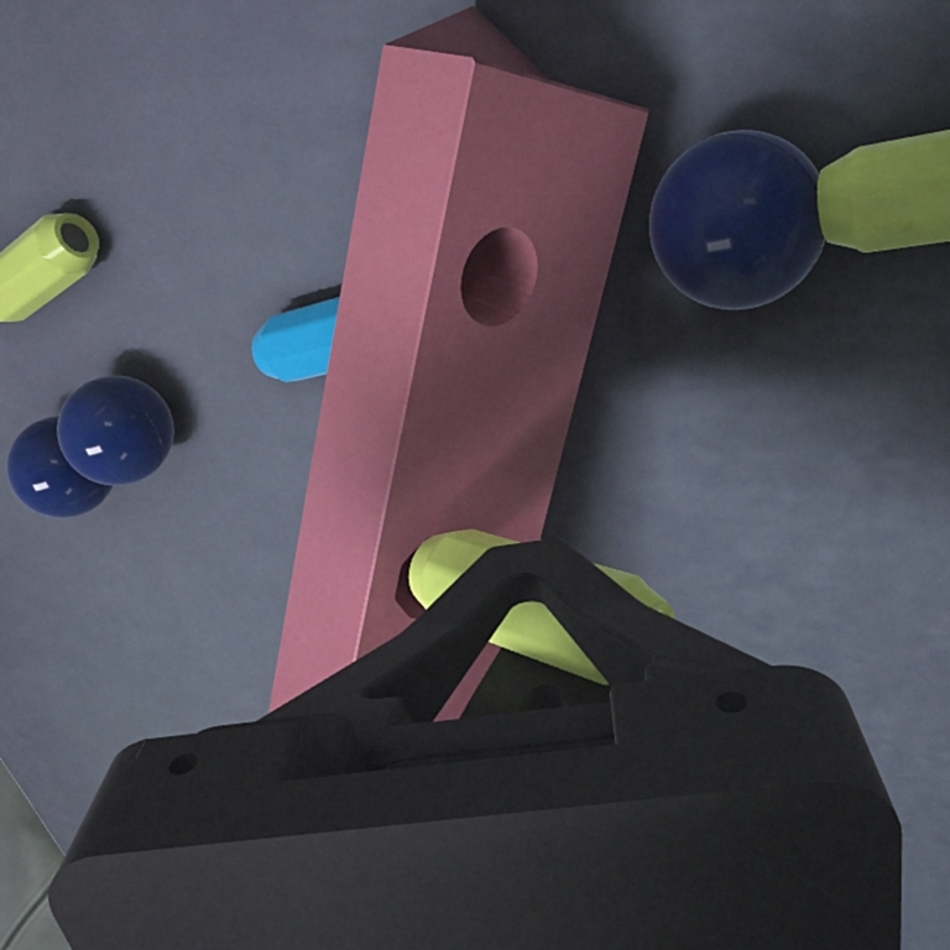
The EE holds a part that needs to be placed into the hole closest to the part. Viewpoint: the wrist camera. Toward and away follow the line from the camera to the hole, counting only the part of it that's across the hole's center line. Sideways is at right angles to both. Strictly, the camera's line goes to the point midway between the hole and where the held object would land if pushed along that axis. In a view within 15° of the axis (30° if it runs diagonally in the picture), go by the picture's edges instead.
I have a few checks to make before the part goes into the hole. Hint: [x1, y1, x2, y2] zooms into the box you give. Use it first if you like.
[300, 450, 500, 650]
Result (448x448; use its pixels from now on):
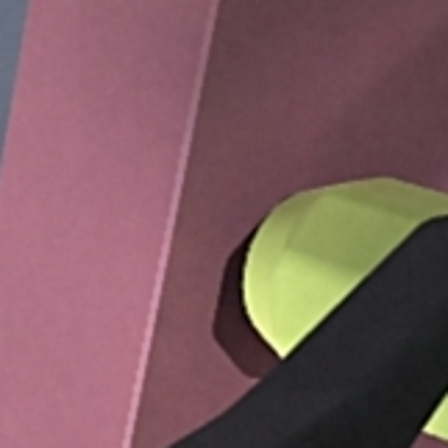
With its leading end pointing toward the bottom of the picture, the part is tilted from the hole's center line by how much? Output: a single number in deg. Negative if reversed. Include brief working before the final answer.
Leading end at x=296, y=265
10 mm back along its center line: x=381, y=293
If it were straight, that would be at x=366, y=316
The difference has a component of 27.5 px toward the top of the picture
At about 11.74 px/mm, that's 27.5 / 11.74 = 2.3 mm
Its tail end leans asin(2.3 / 10) = 13° that way, so its leading end points toward the bottom of the picture
Final answer: 13
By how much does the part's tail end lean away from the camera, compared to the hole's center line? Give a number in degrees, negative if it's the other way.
0
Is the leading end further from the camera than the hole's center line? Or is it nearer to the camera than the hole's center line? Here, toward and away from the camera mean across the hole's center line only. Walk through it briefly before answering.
Leading end at x=296, y=265, hole at x=300, y=283
Gap along the axis ≈ 5.4 mm
Pushed straight in, it lands at x=261, y=239
Its miss has a component of 57.8 px nearer to the camera
Scale that way ≈ 7.44 px/mm
Offset = 57.8 / 7.44 = 7.8 mm
Final answer: Nearer
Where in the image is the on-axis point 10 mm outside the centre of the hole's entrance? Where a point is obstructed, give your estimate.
x=367, y=332
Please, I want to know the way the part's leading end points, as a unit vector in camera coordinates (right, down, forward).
[-0.75, -0.18, 0.64]
